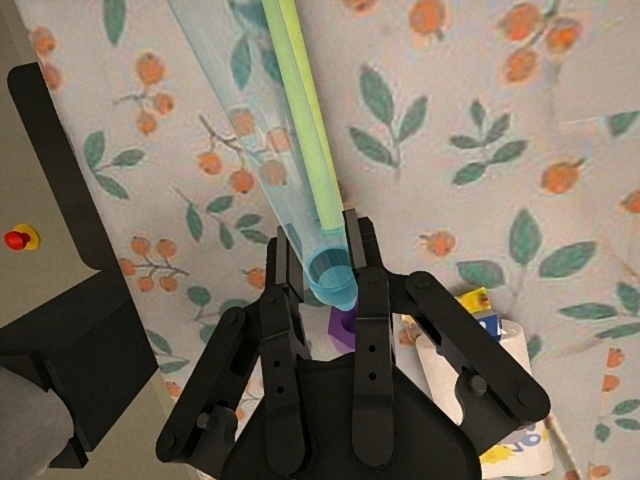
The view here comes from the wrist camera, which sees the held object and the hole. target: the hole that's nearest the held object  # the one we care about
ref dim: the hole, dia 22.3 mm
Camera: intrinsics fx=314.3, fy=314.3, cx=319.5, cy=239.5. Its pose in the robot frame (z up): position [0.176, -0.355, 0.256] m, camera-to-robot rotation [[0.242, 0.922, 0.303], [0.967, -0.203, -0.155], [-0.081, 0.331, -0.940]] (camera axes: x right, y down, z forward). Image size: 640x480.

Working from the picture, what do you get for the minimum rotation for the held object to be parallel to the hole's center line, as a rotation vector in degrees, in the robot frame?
[0, -1, -1]
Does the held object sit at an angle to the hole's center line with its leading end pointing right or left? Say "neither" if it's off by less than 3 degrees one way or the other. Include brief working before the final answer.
Leading end at (346, 303)
50 mm back along its center line: (328, 258)
If it were straight, that would be at (329, 257)
The difference has a component of 1.3 px left
At about 1.82 px/mm, that's 1.3 / 1.82 = 0.7 mm
Its back end leans asin(0.7 / 50) = 1° that way, so its leading end points right
Answer: neither
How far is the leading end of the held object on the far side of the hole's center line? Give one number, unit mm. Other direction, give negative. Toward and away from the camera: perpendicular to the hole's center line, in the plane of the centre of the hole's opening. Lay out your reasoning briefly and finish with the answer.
Leading end at (346, 303), hole at (355, 318)
Gap along the axis ≈ 22.5 mm
Pushed straight in, it lands at (352, 320)
Its miss has a component of 0.2 px towards the camera
Scale that way ≈ 1.27 px/mm
Offset = 0.2 / 1.27 = 0.2 mm
Answer: -0.2
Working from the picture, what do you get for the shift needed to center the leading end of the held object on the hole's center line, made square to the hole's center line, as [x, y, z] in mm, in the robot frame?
[-0.3, 2.5, -0.6]
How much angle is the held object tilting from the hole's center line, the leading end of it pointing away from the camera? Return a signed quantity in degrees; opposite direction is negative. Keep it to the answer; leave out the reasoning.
0
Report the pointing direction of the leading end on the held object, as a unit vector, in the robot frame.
[0.88, 0.01, -0.48]
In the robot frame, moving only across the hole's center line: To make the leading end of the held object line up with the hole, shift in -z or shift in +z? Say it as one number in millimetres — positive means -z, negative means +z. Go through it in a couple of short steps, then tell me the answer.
Move right ≈ 2.6 mm, along [-0.09, 0.98, -0.17]
Move away from the camera ≈ 0.1 mm, along [-0.46, -0.20, -0.87]
z: 2.6 × -0.17 + 0.1 × -0.87 = -0.5 mm
Answer: 0.5
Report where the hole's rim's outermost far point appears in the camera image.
(351, 305)
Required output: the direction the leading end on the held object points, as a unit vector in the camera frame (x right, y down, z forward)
[0.26, 0.65, 0.71]
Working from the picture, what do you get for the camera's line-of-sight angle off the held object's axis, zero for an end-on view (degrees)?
32 degrees
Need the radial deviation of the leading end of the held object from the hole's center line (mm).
2.6 mm
